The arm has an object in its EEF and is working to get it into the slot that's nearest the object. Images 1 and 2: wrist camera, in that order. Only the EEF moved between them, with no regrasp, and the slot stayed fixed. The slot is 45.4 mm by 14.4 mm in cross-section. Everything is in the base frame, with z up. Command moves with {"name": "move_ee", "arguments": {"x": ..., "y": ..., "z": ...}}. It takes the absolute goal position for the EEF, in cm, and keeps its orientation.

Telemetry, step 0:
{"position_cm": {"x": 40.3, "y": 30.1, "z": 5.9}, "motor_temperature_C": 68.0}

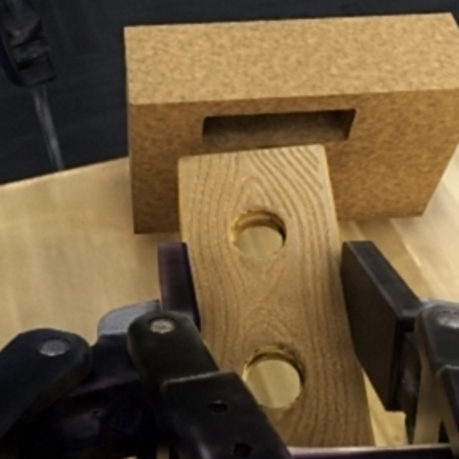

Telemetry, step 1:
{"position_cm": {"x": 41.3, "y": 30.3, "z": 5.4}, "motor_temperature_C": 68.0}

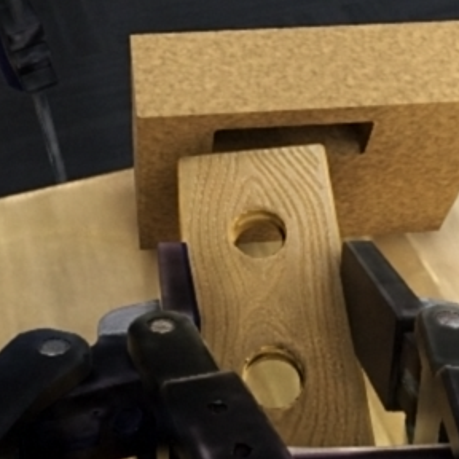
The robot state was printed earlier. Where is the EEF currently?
{"x": 41.3, "y": 30.3, "z": 5.4}
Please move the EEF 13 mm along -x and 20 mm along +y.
{"name": "move_ee", "arguments": {"x": 40.0, "y": 32.3, "z": 5.4}}
